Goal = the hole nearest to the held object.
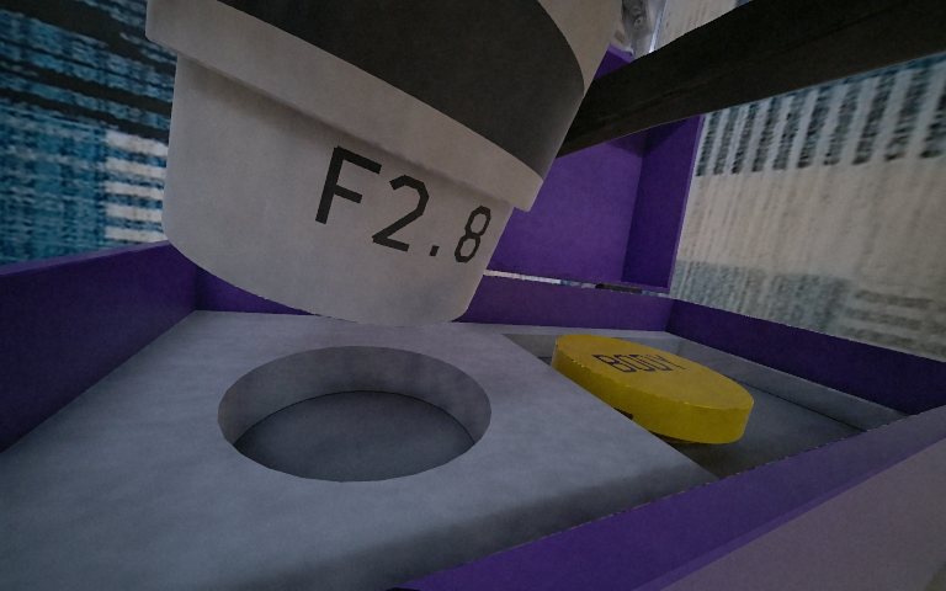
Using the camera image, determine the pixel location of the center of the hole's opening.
[372, 389]
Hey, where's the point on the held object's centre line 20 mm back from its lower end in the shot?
[379, 145]
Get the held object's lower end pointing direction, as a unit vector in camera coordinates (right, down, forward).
[-0.40, 0.86, 0.31]
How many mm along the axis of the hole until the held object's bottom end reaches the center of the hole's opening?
32.2 mm
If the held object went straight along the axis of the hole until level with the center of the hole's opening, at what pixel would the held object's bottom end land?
[330, 412]
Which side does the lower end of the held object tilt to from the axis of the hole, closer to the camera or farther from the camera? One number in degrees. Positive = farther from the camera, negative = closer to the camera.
13
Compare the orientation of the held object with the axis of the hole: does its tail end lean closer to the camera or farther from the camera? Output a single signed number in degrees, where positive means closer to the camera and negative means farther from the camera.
13
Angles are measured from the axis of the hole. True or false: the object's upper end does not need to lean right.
true
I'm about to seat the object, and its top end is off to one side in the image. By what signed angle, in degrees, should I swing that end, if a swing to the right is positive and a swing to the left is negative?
-10°
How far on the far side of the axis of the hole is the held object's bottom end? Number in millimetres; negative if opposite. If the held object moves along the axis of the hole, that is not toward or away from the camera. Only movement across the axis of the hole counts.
-9.7
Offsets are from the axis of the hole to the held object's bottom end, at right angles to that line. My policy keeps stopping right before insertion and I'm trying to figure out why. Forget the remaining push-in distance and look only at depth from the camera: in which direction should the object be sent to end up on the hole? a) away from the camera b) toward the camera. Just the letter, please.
a
